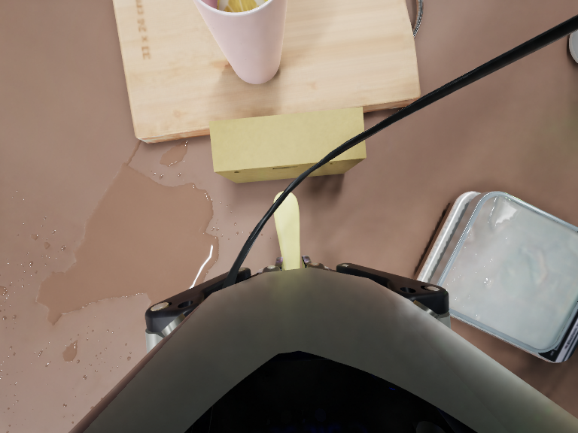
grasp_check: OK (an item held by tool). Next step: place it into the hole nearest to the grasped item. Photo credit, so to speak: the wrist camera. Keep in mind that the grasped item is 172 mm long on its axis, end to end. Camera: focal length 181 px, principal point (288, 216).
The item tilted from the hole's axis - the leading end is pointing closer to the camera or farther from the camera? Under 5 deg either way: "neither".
neither

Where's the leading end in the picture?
(284, 191)

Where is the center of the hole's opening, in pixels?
(285, 167)

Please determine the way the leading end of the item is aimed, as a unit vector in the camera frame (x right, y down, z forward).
[-0.09, -1.00, -0.01]

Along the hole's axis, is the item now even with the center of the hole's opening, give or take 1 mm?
No

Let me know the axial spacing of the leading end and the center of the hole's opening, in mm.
22.0 mm

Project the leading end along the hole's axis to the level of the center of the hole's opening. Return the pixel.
(282, 166)
